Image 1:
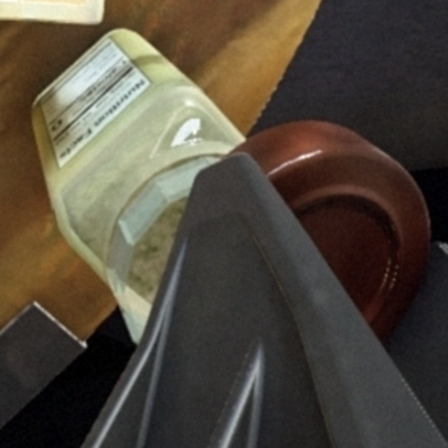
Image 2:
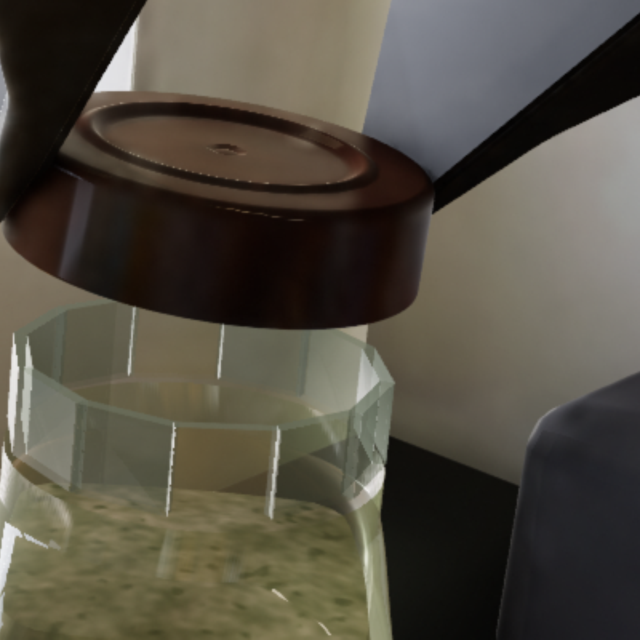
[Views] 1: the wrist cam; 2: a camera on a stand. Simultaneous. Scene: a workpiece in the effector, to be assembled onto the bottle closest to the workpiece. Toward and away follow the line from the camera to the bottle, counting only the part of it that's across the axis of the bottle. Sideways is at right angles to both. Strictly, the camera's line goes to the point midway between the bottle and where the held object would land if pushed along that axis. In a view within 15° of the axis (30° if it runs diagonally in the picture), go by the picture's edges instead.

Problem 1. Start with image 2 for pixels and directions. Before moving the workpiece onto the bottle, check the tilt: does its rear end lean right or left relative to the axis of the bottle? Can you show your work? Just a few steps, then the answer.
Leading end at (208, 254)
10 mm back along its center line: (223, 164)
If it were straight, that would be at (216, 164)
The difference has a component of 6.4 px right
At about 9.48 px/mm, that's 6.4 / 9.48 = 0.7 mm
Its rear end leans asin(0.7 / 10) = 4° that way, so its leading end points left
=> right
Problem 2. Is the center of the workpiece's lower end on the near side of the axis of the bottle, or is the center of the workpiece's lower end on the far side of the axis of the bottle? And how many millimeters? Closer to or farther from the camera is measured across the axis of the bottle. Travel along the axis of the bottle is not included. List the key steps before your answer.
Image 2: leading end at (208, 254), bottle at (201, 357)
Image 1: leading end at (289, 238), bottle at (220, 272)
Let g be the gap along the axis, d the offset away from image 2's camera, and s the offset to the right in image 2
s ≈ -0.2 mm
In image 2 it looks 10.9 mm out along the axis: 0.94 g + 0.34 d = 10.9
In image 1 it looks 13.4 mm across the axis (right is positive): 0.99 d + 0.16 s = 13.4
Solving: g = 6.7 mm, d = 13.6 mm
=> 13.6 mm to the far side
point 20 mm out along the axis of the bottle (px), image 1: (261, 337)
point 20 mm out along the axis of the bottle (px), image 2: (218, 168)
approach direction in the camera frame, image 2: [-0.08, 0.97, 0.21]
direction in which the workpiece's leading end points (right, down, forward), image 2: [-0.14, 0.97, 0.21]
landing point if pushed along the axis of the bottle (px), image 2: (203, 313)
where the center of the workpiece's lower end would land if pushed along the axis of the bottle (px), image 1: (274, 221)
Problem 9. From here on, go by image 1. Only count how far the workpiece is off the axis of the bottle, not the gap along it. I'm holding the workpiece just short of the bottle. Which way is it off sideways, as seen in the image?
Right.
